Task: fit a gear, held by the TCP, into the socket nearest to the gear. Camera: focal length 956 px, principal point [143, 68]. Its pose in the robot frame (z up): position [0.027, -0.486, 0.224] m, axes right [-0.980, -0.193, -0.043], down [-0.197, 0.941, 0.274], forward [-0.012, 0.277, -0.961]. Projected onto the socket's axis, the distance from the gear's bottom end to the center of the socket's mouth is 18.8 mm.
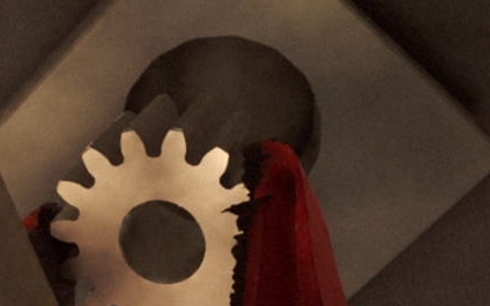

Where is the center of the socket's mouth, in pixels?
[220, 132]
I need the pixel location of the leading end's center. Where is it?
[191, 193]
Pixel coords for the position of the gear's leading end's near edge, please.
[187, 91]
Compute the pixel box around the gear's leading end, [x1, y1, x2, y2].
[91, 92, 296, 291]
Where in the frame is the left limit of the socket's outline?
[120, 137]
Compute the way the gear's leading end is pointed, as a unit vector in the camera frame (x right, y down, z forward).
[0.26, -0.21, 0.94]
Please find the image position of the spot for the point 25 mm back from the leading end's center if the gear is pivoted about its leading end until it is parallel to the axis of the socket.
[192, 250]
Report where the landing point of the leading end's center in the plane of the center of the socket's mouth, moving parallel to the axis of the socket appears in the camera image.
[191, 159]
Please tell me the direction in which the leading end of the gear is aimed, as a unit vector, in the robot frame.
[-0.22, 0.01, -0.98]
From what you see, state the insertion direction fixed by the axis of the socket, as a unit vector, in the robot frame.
[0.00, 0.00, -1.00]
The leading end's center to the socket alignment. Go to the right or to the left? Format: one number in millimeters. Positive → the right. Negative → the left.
7
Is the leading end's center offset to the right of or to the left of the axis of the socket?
Left
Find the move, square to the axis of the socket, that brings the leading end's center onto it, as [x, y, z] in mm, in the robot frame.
[-5.0, -7.5, 0.0]
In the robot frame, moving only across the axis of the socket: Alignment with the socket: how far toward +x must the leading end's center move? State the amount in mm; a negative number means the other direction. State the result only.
-5
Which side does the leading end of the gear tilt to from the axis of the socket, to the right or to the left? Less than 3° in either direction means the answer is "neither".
Right
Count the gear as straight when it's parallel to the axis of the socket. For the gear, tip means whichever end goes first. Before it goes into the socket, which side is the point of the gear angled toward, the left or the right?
It's angled toward the right.
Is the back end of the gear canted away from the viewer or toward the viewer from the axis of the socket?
Toward
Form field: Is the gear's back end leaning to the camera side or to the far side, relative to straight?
The back end leans 4° to the camera side.
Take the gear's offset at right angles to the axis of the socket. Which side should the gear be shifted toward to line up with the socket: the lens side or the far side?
the lens side
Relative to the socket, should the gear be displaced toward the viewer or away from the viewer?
Toward the viewer
